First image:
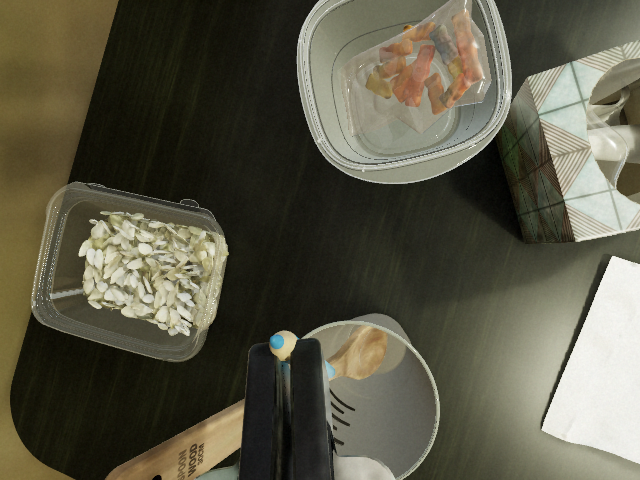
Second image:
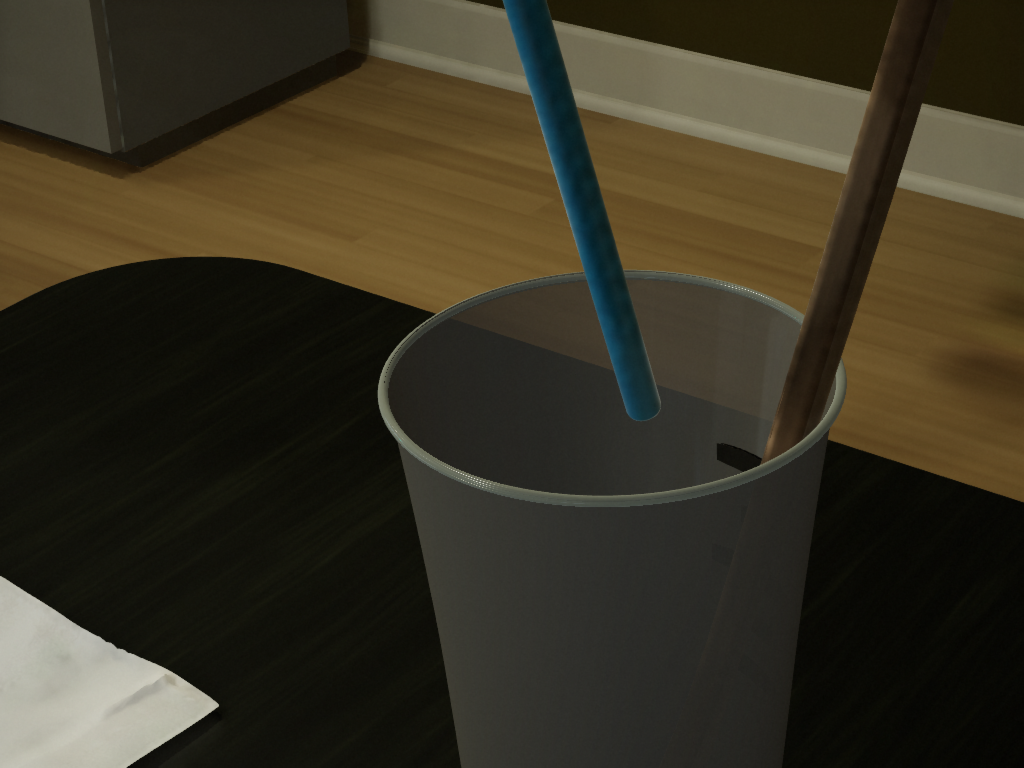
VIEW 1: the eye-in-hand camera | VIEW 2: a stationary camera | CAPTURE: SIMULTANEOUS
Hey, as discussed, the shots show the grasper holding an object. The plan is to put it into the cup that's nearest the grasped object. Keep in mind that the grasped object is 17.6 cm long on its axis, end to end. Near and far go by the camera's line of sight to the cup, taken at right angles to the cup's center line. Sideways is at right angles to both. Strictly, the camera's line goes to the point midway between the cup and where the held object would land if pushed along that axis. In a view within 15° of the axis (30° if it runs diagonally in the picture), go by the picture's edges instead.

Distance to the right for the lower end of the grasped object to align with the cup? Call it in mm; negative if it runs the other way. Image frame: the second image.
-6.8
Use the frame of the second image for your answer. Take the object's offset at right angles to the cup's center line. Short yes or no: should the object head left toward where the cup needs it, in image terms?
Yes
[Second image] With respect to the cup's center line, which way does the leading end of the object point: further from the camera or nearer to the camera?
Further
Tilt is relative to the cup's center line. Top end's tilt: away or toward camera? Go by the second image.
toward
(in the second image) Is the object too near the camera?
Yes
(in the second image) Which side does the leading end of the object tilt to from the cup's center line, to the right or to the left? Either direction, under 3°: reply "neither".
Right
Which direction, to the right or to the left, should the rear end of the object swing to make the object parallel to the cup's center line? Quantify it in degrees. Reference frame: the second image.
Right, 11.1°
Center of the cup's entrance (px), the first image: (353,405)
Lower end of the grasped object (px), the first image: (329,372)
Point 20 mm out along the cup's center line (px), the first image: (349,418)
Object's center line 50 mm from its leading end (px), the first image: (322,368)
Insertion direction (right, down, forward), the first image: [0.20, 0.02, 0.98]
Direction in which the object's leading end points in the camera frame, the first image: [0.09, 0.32, 0.94]
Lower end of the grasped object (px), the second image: (644,410)
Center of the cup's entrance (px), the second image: (610,373)
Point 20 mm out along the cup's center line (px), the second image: (608,288)
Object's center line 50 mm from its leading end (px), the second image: (589,223)
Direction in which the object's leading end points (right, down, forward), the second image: [0.24, 0.70, 0.67]
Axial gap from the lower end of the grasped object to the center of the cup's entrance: 4.3 mm
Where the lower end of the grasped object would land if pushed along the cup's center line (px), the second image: (645,429)
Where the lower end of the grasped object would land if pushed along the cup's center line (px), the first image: (330,370)
